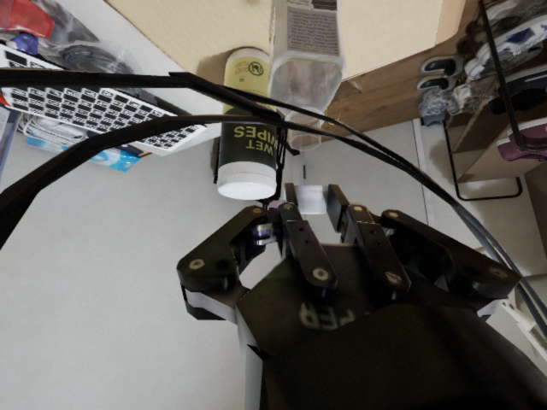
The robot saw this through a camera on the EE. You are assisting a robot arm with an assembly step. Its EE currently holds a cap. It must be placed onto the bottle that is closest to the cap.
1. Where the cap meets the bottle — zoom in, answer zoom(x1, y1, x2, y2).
zoom(230, 110, 360, 240)
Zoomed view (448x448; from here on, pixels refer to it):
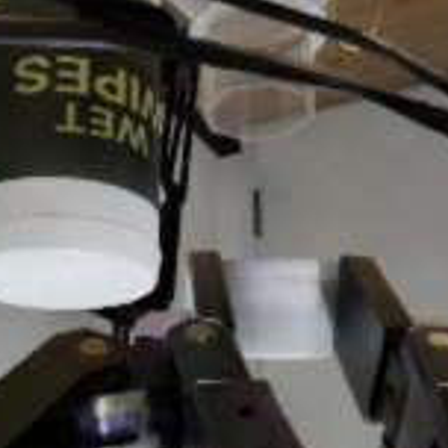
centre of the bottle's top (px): [259, 113]
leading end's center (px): [269, 264]
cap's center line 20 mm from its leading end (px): [268, 347]
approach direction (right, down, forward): [0.01, -0.97, 0.23]
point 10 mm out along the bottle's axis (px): [260, 153]
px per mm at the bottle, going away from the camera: 2.2
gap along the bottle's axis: 32.3 mm
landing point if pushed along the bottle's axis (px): [266, 140]

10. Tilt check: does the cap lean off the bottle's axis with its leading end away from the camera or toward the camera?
toward

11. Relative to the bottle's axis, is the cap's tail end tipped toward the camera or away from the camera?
away

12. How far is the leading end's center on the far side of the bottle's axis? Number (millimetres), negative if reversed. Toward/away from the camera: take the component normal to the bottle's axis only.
13.3

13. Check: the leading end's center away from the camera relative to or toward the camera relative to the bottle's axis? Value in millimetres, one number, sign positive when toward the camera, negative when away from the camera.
-13.3

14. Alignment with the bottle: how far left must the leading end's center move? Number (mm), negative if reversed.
1.7
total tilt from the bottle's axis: 14°
